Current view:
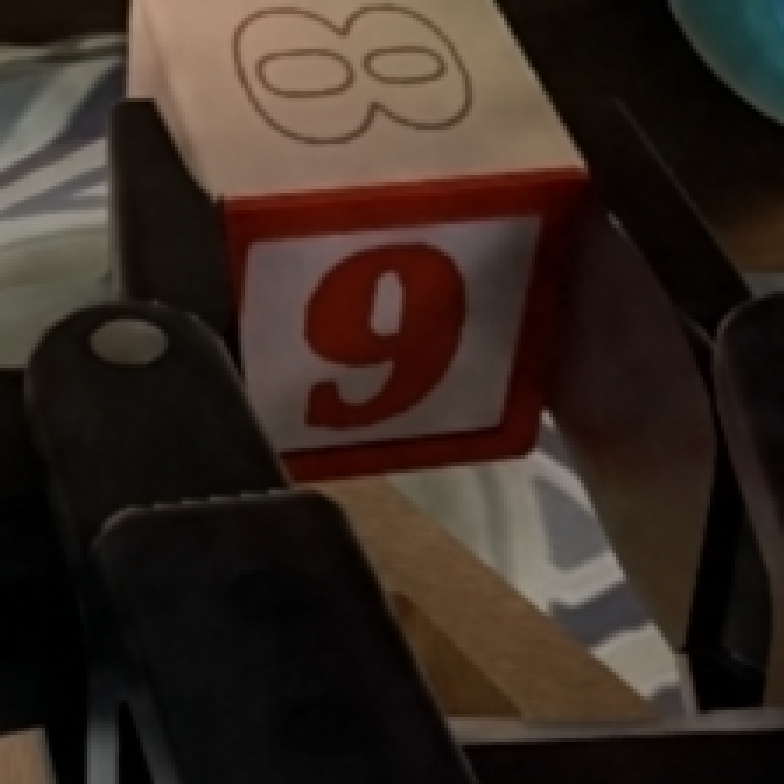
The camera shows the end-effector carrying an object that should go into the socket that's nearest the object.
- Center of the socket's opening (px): (295, 651)
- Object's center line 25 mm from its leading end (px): (345, 111)
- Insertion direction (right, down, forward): [-0.07, 1.00, 0.06]
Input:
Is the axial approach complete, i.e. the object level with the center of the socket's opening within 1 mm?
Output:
No
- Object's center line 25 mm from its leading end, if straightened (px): (338, 50)
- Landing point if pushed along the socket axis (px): (292, 650)
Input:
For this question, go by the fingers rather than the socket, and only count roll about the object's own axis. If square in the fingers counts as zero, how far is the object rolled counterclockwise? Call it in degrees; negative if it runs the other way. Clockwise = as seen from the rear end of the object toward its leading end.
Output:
8
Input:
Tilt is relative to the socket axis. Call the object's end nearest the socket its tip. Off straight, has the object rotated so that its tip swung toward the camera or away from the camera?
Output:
Away from the camera
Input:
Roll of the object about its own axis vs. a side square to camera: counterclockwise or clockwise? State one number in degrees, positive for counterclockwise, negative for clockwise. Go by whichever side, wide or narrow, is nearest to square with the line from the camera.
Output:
20
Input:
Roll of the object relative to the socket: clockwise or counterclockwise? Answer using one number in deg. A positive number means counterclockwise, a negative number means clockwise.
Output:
1
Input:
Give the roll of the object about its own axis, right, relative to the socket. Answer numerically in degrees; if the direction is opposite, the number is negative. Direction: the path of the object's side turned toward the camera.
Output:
1
